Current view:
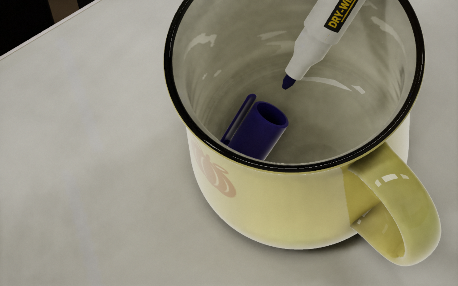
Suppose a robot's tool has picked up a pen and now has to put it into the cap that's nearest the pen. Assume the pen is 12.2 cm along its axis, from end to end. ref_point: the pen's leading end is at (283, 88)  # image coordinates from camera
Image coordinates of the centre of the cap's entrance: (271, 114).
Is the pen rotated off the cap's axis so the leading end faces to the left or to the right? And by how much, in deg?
0°
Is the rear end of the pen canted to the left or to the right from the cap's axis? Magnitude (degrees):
0°
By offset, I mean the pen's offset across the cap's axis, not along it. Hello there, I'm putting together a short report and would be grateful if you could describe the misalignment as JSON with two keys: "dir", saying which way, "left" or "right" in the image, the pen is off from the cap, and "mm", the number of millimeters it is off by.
{"dir": "left", "mm": 1.5}
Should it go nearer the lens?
No
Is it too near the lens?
Yes
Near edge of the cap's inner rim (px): (267, 120)
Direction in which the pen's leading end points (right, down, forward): [-0.48, 0.74, 0.47]
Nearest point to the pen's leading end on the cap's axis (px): (288, 88)
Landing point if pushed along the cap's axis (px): (267, 114)
